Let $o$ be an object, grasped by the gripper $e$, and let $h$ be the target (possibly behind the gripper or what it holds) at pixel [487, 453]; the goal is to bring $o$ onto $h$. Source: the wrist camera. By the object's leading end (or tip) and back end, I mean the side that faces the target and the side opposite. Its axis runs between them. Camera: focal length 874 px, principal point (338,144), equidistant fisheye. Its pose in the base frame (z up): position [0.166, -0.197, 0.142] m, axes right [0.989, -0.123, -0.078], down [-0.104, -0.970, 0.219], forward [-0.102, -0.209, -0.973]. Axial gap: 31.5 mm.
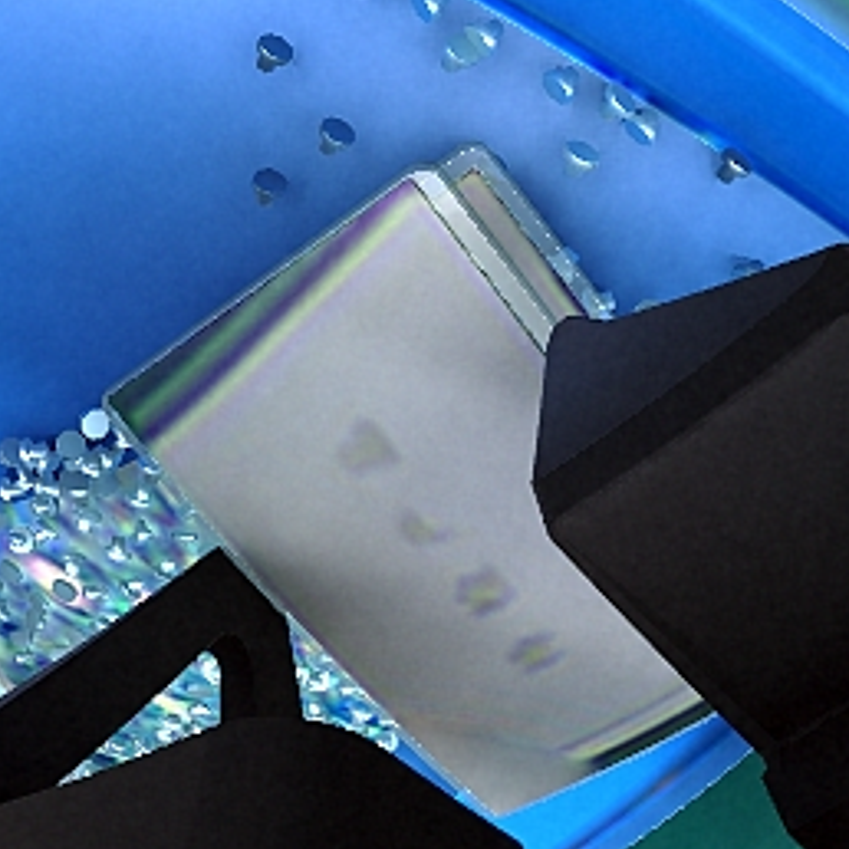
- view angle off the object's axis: 33°
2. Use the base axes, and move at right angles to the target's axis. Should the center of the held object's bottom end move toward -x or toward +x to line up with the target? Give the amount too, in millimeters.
4.2 mm +x
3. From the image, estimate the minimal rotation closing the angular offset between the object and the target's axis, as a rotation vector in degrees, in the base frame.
[7, 4, 0]
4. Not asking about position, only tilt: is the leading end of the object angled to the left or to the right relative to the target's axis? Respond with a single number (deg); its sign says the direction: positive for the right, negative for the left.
3
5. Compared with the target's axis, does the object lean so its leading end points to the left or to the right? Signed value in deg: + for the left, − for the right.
-3
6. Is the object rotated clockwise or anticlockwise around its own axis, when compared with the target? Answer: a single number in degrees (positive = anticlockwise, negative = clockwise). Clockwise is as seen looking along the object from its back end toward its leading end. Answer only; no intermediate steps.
0
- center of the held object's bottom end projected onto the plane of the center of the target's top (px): (462,442)
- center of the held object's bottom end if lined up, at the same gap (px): (502,568)
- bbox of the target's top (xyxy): [172, 133, 758, 673]
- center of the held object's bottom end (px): (472,556)
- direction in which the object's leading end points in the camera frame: [0.15, -0.11, 0.98]
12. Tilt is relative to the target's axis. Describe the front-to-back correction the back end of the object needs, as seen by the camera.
Leaning away from the camera
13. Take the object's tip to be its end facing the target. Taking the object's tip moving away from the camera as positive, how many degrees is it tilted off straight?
7°
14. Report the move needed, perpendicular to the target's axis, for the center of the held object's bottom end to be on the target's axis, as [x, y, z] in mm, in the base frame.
[4.2, -2.9, 0.0]
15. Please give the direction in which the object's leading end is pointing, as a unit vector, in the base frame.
[0.06, -0.12, -0.99]
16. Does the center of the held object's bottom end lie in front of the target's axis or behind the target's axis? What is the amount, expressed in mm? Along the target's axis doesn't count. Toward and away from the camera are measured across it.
3.1 mm in front
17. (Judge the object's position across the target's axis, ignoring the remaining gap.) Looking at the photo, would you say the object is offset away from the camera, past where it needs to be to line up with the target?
No
